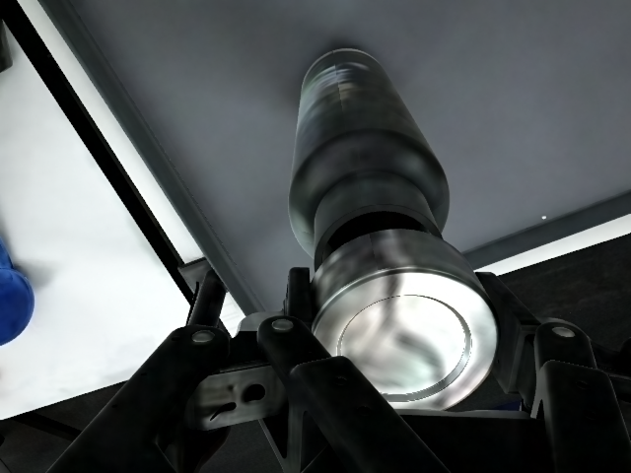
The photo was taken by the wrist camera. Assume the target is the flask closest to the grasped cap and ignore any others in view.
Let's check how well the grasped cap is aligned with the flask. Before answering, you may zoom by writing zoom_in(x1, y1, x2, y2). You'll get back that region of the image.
zoom_in(260, 120, 510, 370)
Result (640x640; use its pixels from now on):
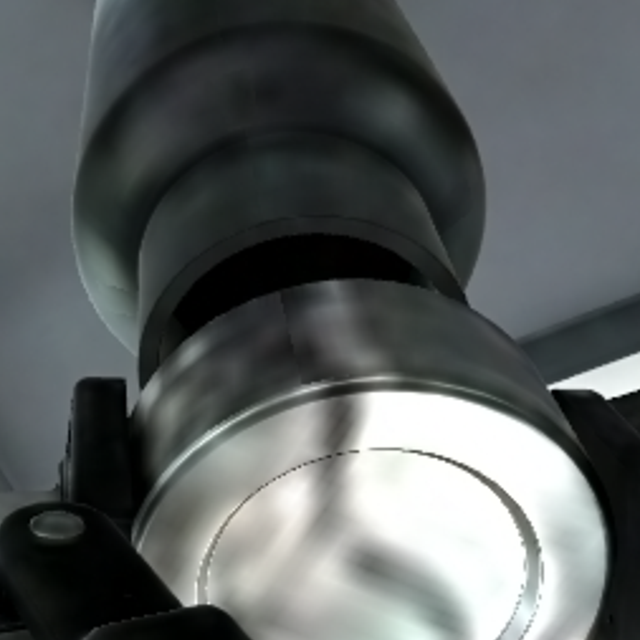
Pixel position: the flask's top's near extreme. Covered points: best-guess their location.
[274, 217]
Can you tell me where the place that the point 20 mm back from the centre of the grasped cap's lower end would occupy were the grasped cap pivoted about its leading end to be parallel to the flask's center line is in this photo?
[360, 581]
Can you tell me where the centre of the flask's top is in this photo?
[307, 367]
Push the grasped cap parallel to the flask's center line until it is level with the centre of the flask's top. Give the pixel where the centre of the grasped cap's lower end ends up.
[315, 381]
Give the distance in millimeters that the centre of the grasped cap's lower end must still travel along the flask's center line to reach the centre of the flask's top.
22.1 mm
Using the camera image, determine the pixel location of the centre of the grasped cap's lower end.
[336, 474]
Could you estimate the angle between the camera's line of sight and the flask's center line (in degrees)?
33°
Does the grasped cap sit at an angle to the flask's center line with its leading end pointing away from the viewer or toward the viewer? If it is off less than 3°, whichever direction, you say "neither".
neither
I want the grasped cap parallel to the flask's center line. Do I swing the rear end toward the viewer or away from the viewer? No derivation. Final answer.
away
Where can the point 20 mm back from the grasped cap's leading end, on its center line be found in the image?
[364, 575]
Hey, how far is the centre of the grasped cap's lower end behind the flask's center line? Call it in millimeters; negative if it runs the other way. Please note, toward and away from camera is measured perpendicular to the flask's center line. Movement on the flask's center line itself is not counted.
2.5
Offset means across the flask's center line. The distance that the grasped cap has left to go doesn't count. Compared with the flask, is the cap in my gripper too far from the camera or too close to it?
It's too far from the camera.
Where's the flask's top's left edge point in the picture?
[140, 402]
